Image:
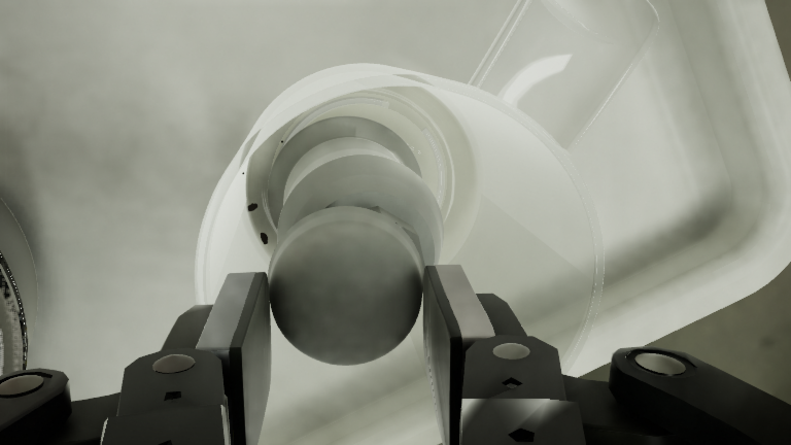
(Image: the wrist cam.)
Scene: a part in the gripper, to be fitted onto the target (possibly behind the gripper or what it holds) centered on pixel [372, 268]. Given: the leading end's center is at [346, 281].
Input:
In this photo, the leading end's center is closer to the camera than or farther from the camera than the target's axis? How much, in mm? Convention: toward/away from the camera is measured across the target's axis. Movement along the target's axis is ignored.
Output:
closer, 5 mm
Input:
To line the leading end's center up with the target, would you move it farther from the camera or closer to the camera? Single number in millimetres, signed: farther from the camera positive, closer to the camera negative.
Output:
5
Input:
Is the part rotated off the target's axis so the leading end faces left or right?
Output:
right
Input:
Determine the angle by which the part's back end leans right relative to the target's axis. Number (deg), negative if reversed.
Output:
-4
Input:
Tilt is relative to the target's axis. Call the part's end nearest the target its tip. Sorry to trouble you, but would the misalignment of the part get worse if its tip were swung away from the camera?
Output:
Yes
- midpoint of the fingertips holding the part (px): [346, 312]
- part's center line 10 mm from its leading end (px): [346, 300]
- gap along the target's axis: 17 mm
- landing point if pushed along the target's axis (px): [339, 254]
